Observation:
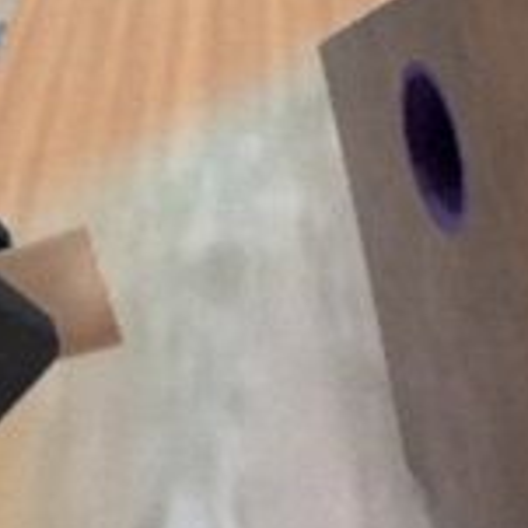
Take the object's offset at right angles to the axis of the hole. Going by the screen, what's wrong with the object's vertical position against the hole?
It's low
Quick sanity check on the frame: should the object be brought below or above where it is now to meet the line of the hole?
Above
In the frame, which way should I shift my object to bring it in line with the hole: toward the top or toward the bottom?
top
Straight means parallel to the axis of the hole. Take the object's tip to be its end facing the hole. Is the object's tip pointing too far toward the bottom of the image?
No
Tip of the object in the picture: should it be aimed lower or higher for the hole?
lower
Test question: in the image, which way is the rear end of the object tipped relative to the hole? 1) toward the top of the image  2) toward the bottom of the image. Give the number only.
2
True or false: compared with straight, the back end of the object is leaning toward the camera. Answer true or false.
true
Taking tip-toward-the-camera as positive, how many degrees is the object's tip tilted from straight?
-4 degrees
